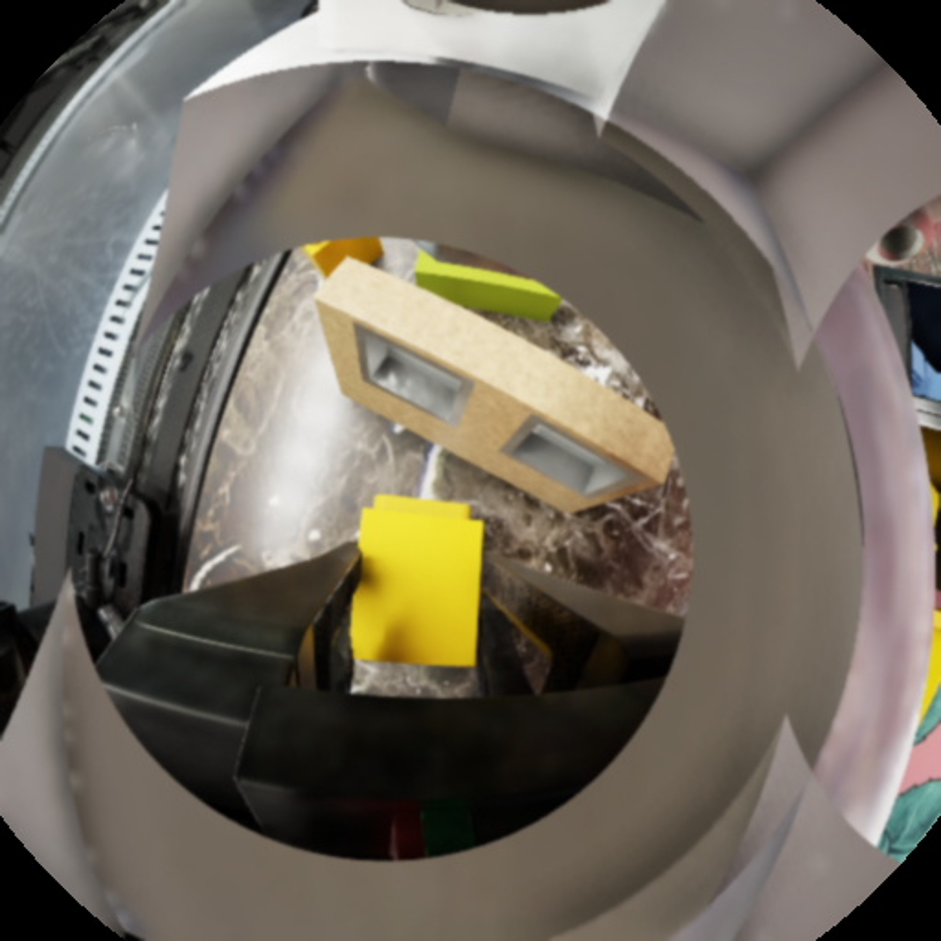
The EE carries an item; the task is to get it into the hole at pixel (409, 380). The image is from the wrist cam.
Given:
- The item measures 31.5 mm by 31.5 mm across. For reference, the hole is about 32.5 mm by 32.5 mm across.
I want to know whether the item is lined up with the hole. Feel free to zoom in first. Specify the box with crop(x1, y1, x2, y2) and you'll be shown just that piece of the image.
crop(230, 300, 700, 770)
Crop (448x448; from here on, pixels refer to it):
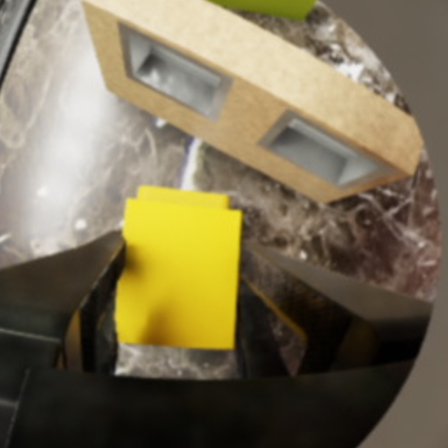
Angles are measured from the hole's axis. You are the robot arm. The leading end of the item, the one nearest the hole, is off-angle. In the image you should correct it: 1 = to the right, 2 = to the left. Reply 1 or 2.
1
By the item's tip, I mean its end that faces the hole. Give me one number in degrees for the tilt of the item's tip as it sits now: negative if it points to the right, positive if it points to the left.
+21°
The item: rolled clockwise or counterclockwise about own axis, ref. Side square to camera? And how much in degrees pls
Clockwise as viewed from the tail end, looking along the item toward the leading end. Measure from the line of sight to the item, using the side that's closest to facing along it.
5° clockwise
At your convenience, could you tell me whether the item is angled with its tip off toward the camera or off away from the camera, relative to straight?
Away
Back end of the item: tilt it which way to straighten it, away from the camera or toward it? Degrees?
Away from the camera, 8°
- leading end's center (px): (180, 199)
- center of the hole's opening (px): (171, 77)
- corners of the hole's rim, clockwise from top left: (128, 32), (220, 78), (207, 115), (133, 76)
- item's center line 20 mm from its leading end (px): (175, 263)
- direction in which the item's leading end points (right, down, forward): [0.06, -0.95, 0.32]
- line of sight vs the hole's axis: 67°
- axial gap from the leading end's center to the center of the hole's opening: 35.5 mm
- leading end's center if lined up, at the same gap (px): (118, 166)
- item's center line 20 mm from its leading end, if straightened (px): (150, 256)
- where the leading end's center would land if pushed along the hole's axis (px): (230, 106)
